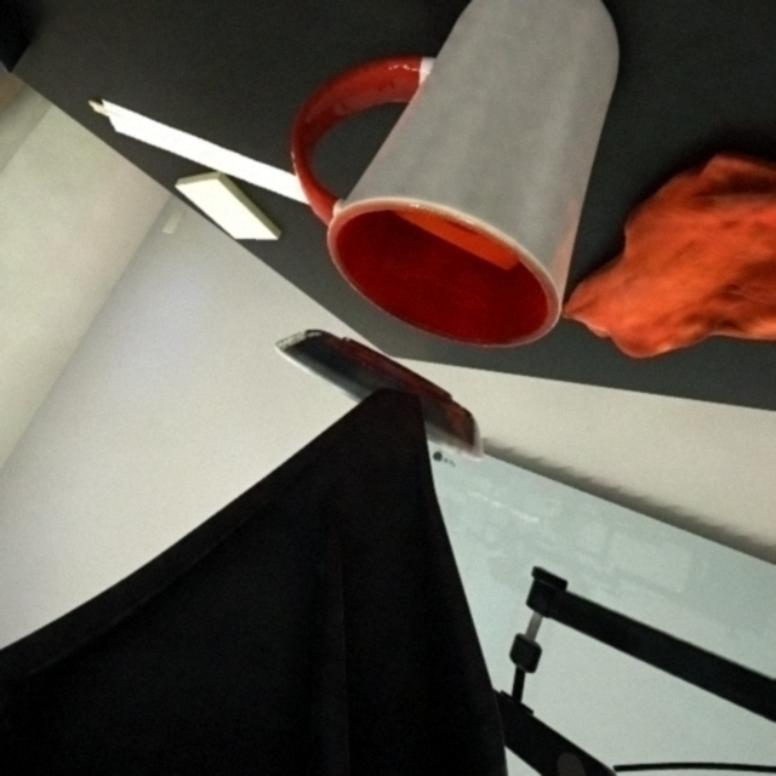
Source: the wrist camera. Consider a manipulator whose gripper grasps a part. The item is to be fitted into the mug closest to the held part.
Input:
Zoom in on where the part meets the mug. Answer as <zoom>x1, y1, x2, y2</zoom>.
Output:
<zoom>240, 30, 650, 440</zoom>
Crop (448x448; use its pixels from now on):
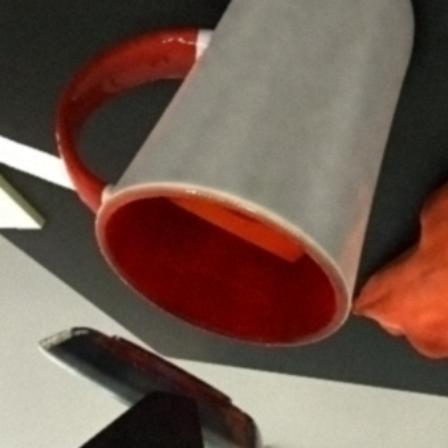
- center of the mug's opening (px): (212, 286)
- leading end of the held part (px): (173, 367)
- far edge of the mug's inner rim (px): (195, 325)
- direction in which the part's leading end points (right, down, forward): [0.48, -0.87, -0.02]
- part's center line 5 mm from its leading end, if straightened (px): (167, 380)
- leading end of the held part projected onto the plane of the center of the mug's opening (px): (206, 289)
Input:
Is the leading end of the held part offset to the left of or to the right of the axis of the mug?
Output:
left
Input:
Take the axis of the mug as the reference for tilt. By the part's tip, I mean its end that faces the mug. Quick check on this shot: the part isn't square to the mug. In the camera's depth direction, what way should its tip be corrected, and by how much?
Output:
Away from the camera, 11.7°
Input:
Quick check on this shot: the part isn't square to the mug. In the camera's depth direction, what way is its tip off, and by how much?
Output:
Toward the camera, 11.7°
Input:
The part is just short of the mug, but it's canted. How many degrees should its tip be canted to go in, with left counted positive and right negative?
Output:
+6.0°
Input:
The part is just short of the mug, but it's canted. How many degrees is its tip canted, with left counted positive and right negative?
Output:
-6.0°
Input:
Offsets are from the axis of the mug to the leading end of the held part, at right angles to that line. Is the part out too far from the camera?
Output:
Yes
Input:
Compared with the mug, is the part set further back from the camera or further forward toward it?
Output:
Further back
